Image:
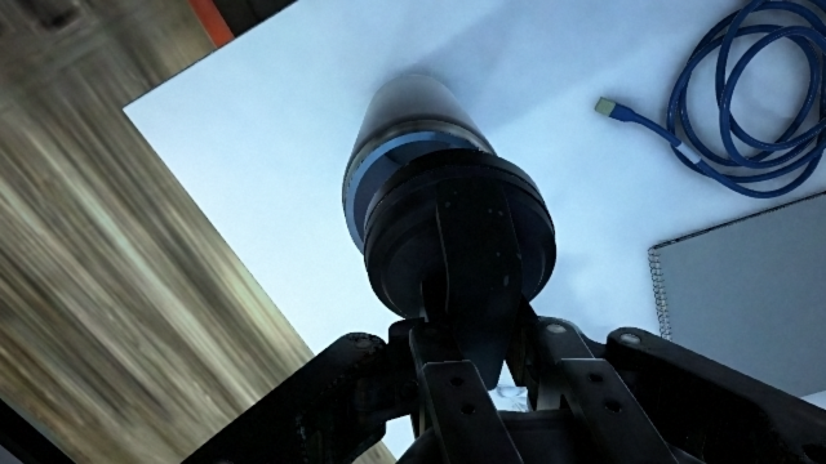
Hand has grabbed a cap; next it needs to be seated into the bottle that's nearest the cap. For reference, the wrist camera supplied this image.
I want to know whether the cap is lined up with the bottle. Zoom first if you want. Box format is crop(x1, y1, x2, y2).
crop(250, 60, 630, 440)
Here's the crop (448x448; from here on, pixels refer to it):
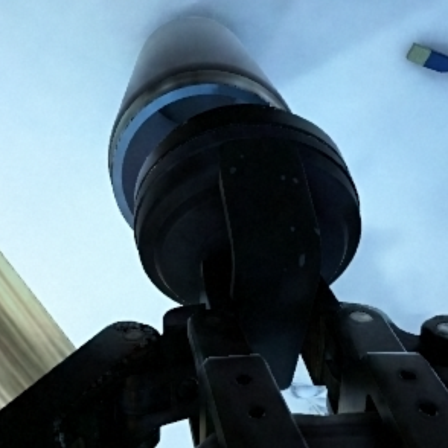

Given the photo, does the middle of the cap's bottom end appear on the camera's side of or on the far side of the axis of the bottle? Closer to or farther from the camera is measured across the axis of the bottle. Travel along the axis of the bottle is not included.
camera's side

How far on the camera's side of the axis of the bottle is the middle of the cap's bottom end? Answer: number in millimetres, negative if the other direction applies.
2

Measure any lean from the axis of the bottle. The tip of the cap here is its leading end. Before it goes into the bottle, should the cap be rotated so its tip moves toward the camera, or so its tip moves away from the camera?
It should be rotated so its tip moves away from the camera.

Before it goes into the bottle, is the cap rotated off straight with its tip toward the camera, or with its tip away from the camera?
It's rotated with its tip toward the camera.
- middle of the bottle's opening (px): (208, 179)
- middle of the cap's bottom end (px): (238, 184)
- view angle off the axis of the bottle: 23°
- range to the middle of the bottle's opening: 22.0 cm
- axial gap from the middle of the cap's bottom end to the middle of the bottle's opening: 17 mm
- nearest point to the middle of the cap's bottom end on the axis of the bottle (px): (210, 196)
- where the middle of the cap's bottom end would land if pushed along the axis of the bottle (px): (233, 168)
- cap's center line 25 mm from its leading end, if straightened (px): (246, 213)
